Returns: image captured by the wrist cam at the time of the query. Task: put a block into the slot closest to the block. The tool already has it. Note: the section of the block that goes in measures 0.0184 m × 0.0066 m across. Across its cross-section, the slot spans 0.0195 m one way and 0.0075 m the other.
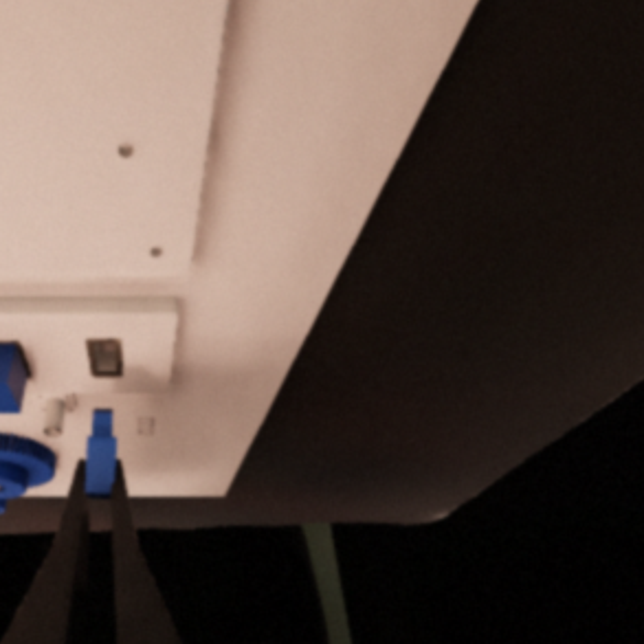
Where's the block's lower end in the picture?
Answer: (102, 417)
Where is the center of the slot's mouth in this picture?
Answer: (105, 359)
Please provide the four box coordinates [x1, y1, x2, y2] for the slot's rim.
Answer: [93, 343, 116, 373]
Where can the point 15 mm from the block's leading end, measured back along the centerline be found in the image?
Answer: (100, 461)
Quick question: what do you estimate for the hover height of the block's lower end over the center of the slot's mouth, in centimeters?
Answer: 2.10
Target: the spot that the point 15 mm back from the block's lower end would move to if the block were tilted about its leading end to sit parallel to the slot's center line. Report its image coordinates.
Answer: (100, 459)
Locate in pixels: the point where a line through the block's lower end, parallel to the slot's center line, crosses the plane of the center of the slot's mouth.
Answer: (104, 368)
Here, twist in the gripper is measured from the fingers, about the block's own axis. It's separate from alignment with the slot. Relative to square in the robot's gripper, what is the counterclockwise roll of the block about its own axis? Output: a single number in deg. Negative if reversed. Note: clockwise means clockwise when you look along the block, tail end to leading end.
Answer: -5
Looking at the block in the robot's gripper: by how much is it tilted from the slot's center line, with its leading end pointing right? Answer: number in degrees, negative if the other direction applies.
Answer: -1
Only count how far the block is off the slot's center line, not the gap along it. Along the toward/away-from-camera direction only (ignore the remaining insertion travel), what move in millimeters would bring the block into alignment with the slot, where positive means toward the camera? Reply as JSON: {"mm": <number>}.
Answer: {"mm": 5.9}
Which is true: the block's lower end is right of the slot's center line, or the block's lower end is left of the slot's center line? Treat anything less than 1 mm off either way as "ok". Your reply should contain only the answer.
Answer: ok
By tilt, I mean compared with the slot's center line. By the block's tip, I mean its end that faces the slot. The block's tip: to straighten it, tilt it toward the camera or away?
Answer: Away, by 8°.
